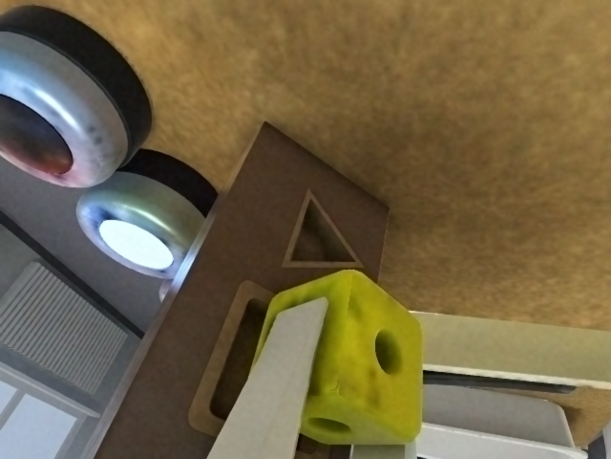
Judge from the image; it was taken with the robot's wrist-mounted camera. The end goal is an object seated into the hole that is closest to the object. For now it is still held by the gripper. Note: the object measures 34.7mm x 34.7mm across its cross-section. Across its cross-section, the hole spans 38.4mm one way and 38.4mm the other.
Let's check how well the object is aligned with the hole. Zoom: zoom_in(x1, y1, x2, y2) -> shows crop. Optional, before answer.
zoom_in(120, 129, 450, 459)
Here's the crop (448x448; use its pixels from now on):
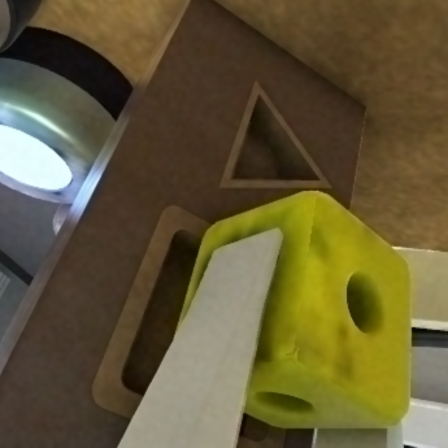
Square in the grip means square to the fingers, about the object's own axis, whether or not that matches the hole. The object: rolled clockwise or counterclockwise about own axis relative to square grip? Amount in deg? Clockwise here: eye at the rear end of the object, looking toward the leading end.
Counterclockwise, 2°
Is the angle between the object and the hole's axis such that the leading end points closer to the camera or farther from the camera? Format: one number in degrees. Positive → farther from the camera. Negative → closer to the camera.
-11
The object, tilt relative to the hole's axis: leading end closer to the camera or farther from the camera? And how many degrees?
Closer, 11°
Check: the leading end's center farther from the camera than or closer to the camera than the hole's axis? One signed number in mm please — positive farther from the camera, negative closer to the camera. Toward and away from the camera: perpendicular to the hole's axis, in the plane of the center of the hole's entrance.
0
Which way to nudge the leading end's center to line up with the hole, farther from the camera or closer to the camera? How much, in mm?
0 mm
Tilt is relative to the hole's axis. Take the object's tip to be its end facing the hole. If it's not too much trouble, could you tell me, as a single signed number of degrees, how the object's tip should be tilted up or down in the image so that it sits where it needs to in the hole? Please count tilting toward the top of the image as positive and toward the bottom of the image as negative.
-5°
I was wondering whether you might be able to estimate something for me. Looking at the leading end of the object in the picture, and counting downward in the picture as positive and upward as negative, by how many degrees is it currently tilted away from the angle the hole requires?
-5°
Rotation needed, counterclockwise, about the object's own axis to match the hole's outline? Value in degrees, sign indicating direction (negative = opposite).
-1
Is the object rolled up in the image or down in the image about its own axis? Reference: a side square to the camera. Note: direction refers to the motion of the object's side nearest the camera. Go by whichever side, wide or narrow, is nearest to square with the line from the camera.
Up
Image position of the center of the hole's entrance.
(219, 330)
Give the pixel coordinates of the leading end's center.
(238, 324)
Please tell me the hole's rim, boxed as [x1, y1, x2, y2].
[116, 225, 297, 446]
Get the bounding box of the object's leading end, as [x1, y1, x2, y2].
[158, 223, 297, 429]
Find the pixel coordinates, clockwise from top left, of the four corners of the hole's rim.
(177, 225), (297, 289), (265, 446), (116, 385)
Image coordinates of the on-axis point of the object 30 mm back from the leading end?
(345, 305)
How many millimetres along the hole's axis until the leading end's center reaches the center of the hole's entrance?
8 mm
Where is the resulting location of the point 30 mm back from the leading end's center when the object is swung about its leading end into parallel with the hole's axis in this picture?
(322, 299)
